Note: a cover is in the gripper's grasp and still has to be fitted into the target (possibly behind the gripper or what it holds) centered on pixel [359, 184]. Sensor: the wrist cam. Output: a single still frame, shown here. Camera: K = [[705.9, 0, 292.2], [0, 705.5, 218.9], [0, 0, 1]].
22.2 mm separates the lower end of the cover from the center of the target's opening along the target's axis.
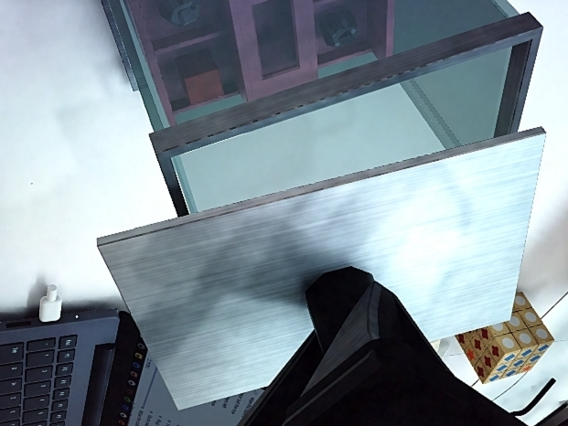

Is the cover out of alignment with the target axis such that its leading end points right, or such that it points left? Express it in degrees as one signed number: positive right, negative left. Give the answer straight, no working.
5
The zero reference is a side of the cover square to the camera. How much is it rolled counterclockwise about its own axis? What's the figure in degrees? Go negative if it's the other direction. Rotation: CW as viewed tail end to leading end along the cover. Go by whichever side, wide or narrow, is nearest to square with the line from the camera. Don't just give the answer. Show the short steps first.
Across its leading end, its midline runs from (164, 303) to (487, 219)
Square to the camera, that would run from (171, 316) to (487, 204)
So it's rolled about 8° clockwise
Answer: -8
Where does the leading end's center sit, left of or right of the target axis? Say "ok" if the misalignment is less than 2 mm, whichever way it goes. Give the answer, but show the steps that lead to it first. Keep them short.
Leading end at (328, 260), target at (359, 184)
Gap along the axis ≈ 22.2 mm
Pushed straight in, it lands at (302, 207)
Its miss has a component of 61.3 px left
Scale that way ≈ 3.12 px/mm
Offset = 61.3 / 3.12 = 19.6 mm
Answer: Left
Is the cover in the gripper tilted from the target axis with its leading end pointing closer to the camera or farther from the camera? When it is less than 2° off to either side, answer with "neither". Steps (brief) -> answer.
If it were straight, the cover would be seen about 59° from end-on
It's seen about 51° from end-on
Its tail end leans 59 - 51 = 8° closer to the camera, so its leading end points farther from the camera
Answer: Farther
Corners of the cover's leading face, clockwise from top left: (131, 226), (497, 134), (478, 287), (190, 364)
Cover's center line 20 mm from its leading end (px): (347, 313)
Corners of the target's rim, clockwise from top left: (172, 157), (531, 41), (492, 202), (218, 300)
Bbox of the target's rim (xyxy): [172, 41, 531, 300]
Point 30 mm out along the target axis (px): (400, 255)
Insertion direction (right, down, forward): [-0.35, -0.74, 0.58]
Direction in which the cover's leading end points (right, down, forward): [-0.23, -0.70, 0.68]
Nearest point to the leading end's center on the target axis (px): (388, 235)
